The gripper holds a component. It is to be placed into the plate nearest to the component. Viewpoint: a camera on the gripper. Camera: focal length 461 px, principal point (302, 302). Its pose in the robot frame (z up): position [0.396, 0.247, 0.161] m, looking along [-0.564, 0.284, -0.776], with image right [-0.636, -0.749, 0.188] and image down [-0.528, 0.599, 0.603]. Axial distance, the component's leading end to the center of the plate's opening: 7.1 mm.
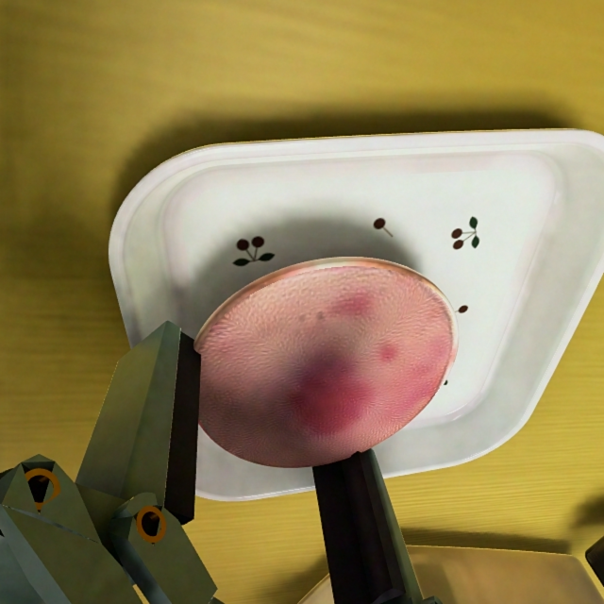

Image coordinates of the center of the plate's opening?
(374, 361)
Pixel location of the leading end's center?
(325, 373)
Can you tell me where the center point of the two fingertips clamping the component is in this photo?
(262, 383)
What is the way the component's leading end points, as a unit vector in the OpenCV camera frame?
[-0.21, -0.58, 0.79]
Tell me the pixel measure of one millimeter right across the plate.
2.9
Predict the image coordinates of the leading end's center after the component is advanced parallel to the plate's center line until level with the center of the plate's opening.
(320, 358)
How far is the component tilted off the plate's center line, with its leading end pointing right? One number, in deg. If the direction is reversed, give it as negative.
-2
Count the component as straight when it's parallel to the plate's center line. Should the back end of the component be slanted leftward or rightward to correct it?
It should be slanted leftward.
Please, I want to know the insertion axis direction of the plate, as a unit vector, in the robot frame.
[0.00, 0.00, -1.00]
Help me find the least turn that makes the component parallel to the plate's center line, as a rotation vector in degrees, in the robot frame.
[-2, 0, 0]
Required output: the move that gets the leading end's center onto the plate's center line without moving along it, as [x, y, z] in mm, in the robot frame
[-15.8, -11.2, 0.0]
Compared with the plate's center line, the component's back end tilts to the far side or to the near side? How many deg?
near side, 1 degree
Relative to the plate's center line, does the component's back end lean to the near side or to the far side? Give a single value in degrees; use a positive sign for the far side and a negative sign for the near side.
-1
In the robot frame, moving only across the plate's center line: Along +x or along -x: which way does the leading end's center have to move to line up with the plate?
-x
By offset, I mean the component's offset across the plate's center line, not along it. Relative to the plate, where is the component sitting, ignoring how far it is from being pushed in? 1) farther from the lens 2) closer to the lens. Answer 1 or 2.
2
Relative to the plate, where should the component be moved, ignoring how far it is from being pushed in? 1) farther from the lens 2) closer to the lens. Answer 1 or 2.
1
